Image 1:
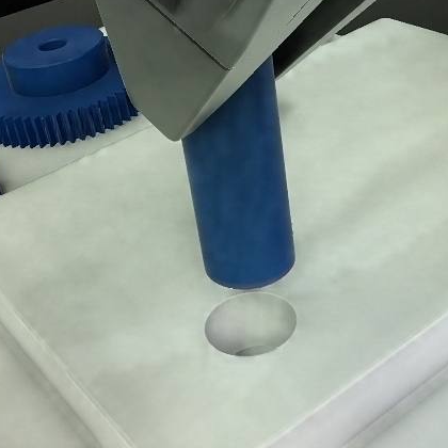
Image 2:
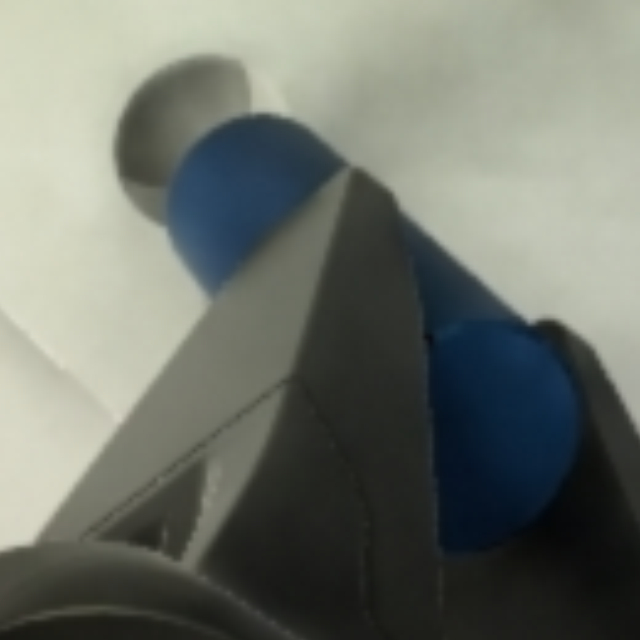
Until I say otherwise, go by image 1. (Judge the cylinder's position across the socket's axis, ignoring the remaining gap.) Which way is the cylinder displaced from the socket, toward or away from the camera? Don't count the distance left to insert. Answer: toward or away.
away
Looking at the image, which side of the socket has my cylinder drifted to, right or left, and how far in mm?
Right, 2 mm
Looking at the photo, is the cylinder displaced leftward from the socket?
No
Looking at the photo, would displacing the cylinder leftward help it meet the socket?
Yes
